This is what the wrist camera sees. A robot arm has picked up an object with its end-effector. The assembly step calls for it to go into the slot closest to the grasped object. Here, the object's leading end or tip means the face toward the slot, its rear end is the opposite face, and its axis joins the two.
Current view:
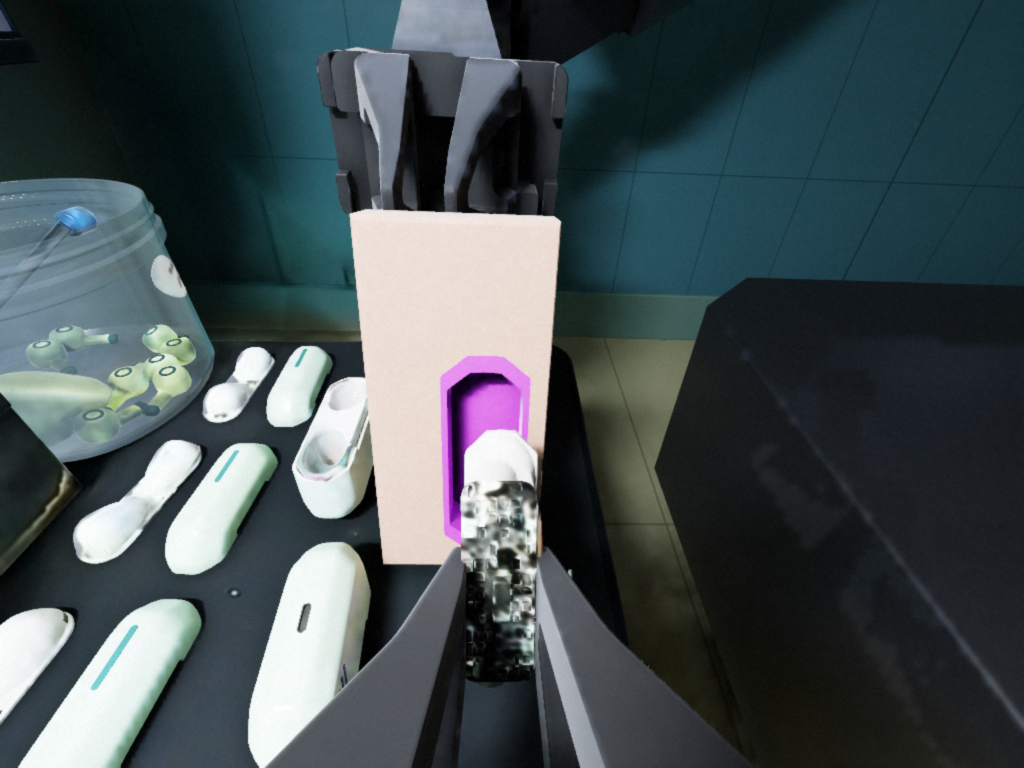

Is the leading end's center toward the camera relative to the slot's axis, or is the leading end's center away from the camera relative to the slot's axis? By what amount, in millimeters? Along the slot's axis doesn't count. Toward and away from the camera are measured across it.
Away, 0.4 mm
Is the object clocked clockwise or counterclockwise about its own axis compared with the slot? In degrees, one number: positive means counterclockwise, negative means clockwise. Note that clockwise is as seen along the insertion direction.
+1
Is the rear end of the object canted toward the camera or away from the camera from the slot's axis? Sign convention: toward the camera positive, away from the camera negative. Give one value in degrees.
+16
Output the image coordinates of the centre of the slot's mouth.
(484, 462)
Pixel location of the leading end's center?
(500, 538)
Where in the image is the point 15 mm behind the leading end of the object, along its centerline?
(501, 571)
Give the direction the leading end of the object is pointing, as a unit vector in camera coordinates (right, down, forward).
[-0.04, -0.14, 0.99]
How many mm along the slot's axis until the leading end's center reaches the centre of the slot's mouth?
33.2 mm
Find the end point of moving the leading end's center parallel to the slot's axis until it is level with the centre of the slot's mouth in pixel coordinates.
(499, 463)
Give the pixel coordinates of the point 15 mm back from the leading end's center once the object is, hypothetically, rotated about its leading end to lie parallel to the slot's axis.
(500, 586)
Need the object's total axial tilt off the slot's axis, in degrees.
16°
